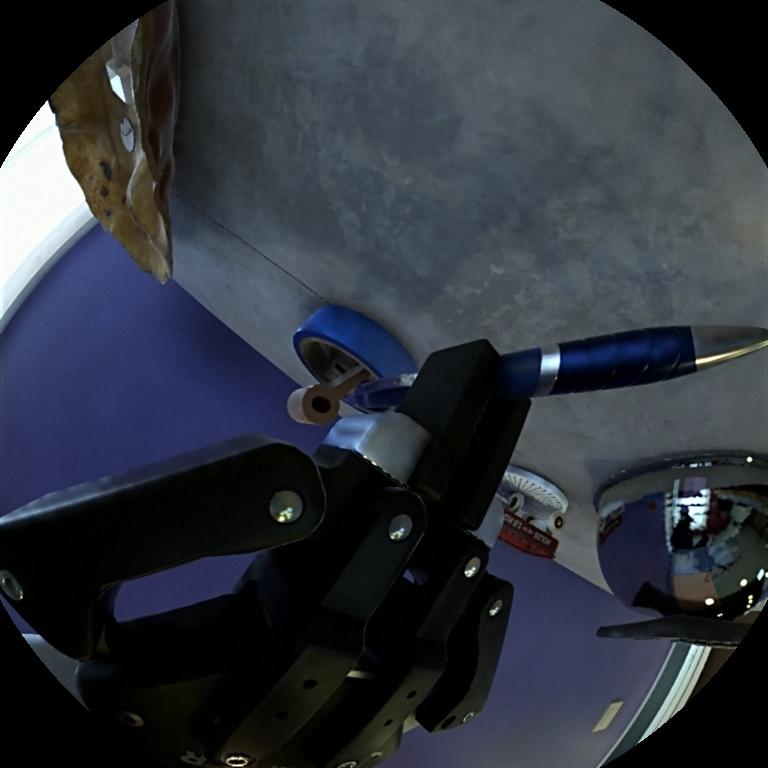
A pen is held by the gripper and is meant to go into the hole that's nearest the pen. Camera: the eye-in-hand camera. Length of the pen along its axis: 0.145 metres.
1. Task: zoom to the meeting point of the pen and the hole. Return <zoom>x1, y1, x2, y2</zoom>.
<zoom>290, 320, 420, 450</zoom>
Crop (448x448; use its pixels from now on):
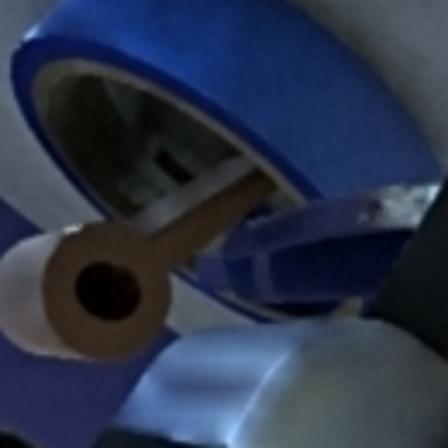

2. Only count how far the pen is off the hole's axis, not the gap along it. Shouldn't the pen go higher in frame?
No

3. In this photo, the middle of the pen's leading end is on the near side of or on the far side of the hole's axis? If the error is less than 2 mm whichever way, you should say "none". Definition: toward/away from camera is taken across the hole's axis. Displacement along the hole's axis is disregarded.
Near side

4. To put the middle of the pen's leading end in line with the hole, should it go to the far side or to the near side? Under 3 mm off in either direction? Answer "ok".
Far side

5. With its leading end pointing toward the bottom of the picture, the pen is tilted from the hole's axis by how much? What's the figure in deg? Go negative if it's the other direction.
0.7

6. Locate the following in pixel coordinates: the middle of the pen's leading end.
(211, 268)

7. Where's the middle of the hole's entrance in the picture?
(108, 291)

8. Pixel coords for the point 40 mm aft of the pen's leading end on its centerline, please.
(381, 246)

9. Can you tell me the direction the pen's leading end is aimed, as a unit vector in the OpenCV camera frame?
[-0.53, 0.10, 0.84]

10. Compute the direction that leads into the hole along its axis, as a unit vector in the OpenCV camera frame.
[-0.52, 0.08, 0.85]

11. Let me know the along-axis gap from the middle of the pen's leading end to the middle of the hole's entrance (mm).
55.7 mm

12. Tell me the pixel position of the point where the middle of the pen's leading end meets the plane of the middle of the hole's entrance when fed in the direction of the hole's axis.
(82, 281)
